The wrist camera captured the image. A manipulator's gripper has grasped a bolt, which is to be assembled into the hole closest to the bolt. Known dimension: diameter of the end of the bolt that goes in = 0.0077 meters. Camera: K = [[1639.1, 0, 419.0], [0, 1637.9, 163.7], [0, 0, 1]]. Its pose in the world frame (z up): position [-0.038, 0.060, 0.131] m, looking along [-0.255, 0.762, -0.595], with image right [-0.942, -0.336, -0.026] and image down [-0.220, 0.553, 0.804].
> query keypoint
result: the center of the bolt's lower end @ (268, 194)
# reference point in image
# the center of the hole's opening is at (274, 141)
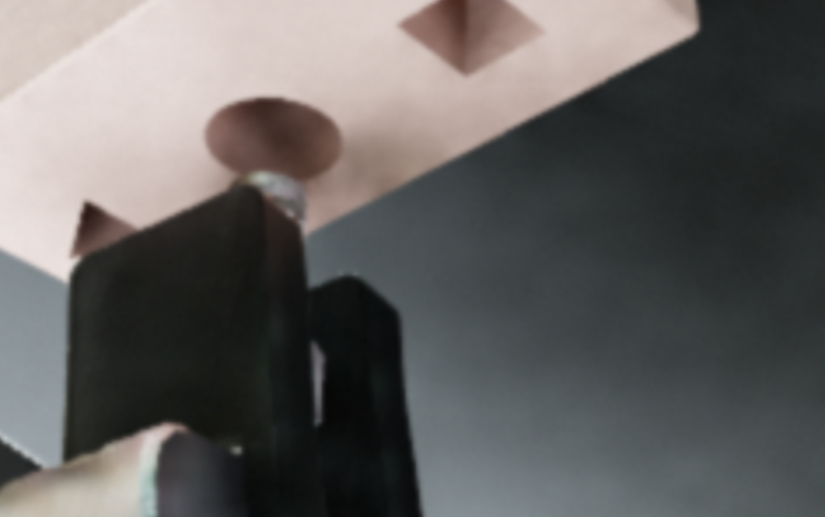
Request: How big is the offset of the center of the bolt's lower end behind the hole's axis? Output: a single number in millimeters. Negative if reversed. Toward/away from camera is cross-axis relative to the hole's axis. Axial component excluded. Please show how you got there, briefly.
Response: Leading end at (268, 194), hole at (274, 141)
Gap along the axis ≈ 1.7 mm
Pushed straight in, it lands at (269, 180)
Its miss has a component of 39.5 px away from the viewer
Scale that way ≈ 6.19 px/mm
Offset = 39.5 / 6.19 = 6.4 mm
Answer: 6.4
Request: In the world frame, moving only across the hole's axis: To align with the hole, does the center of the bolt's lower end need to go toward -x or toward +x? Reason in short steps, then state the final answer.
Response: Move to the right ≈ 0.1 mm, along [-0.98, -0.21, 0.00]
Move away from the viewer ≈ -6.4 mm, along [-0.21, 0.98, 0.00]
x: 0.1 × -0.98 + -6.4 × -0.21 = 1.2 mm
Answer: +x
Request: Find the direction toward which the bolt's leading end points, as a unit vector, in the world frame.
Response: [0.02, -0.05, -1.00]
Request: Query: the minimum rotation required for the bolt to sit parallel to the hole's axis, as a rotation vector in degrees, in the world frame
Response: [3, 1, 0]
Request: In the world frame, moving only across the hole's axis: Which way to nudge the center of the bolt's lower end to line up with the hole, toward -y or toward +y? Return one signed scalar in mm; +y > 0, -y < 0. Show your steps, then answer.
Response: Move to the right ≈ 0.1 mm, along [-0.98, -0.21, 0.00]
Move away from the viewer ≈ -6.4 mm, along [-0.21, 0.98, 0.00]
y: 0.1 × -0.21 + -6.4 × 0.98 = -6.3 mm
Answer: -6.3
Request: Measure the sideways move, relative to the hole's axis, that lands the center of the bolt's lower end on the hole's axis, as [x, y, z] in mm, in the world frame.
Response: [1.3, -6.3, 0.0]
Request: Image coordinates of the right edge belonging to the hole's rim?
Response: (343, 148)
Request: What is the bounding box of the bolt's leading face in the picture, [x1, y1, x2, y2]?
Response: [227, 172, 308, 215]
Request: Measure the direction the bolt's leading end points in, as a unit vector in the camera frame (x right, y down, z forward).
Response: [0.02, -0.84, 0.55]
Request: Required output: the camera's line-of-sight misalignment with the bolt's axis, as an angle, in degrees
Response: 58
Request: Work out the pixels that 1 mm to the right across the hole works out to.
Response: 10.7
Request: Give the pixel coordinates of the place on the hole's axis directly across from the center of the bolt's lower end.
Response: (272, 155)
